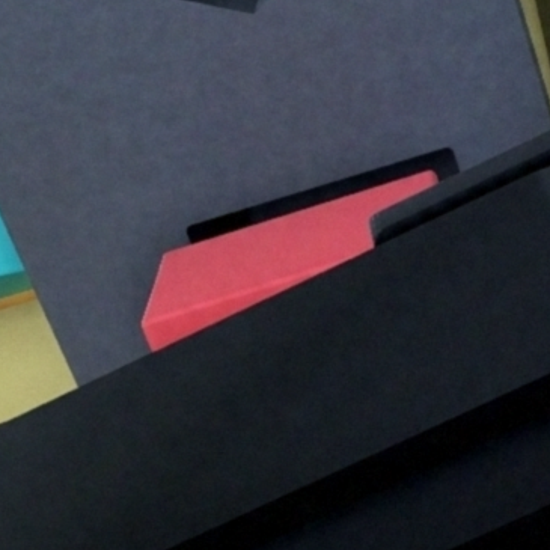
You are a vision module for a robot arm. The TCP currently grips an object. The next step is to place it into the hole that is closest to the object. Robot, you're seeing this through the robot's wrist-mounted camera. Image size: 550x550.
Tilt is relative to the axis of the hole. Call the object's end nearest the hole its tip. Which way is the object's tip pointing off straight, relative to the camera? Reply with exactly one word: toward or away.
away

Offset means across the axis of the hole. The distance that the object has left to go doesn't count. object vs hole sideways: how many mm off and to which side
2 mm, left
